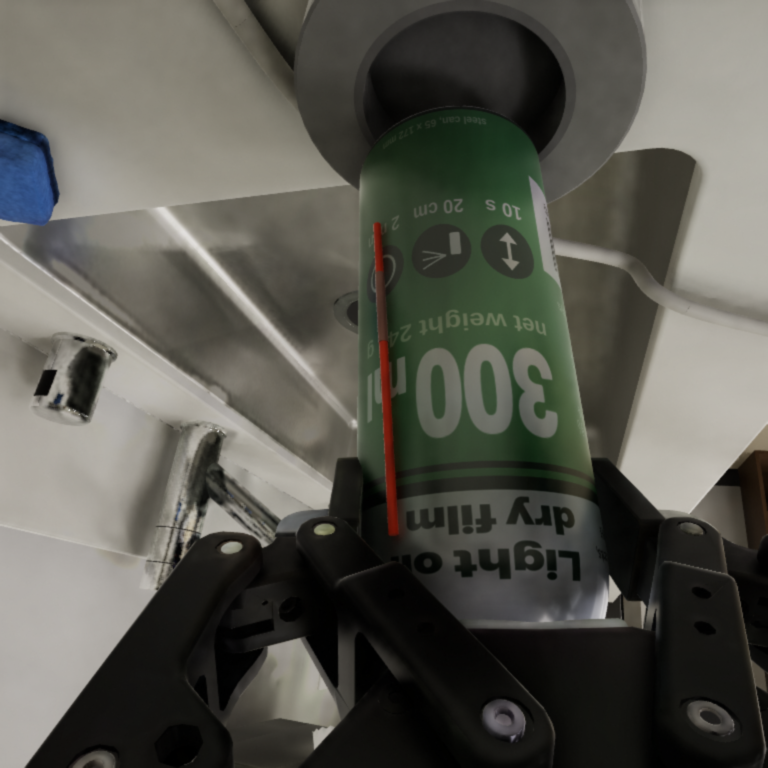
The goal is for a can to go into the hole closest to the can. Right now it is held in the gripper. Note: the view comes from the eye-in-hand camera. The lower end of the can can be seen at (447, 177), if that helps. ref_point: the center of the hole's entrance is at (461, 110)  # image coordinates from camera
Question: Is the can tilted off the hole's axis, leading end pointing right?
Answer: No

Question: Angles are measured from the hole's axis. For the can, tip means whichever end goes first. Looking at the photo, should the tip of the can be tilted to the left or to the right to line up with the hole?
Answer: To the right.

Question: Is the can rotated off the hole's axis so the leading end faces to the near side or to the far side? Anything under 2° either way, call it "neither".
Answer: neither

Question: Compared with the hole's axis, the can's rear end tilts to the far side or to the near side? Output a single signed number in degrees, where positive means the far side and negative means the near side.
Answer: -1

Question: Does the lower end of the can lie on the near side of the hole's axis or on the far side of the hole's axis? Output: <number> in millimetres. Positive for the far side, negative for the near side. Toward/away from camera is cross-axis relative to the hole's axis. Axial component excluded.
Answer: 25.4

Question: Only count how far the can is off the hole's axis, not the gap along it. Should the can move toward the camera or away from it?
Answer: toward
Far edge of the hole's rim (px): (453, 183)
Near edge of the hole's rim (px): (471, 10)
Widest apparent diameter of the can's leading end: 175 px
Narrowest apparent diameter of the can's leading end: 130 px
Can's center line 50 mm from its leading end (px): (456, 288)
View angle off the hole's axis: 40°
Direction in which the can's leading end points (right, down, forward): [-0.01, -0.90, 0.43]
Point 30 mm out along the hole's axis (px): (455, 179)
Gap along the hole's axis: 5.2 mm
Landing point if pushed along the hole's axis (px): (448, 167)
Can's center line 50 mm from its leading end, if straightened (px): (436, 290)
